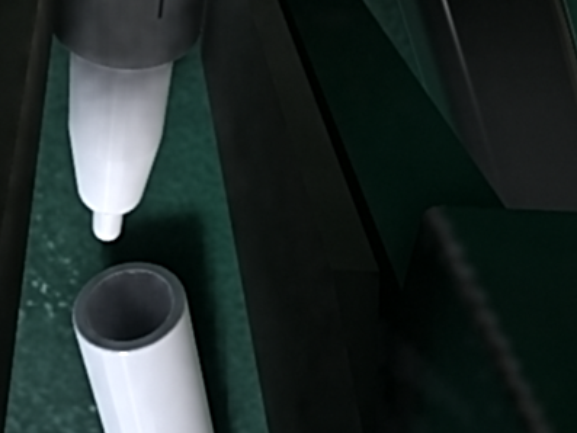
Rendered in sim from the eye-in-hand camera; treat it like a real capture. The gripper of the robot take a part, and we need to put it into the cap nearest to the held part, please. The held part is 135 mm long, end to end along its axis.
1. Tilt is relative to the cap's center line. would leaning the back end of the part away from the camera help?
yes

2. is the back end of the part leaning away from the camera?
no

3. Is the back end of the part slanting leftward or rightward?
It slants rightward.

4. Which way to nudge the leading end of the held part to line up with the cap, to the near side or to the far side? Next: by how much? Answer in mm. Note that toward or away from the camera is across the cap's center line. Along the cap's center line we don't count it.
far side, 3.1 mm

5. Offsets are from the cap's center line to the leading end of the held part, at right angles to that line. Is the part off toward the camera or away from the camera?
toward the camera
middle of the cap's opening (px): (128, 303)
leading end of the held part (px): (106, 234)
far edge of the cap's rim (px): (120, 272)
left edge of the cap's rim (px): (85, 315)
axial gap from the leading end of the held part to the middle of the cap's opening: 13.6 mm
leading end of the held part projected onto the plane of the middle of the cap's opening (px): (128, 323)
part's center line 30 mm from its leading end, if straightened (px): (50, 8)
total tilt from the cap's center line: 19 degrees
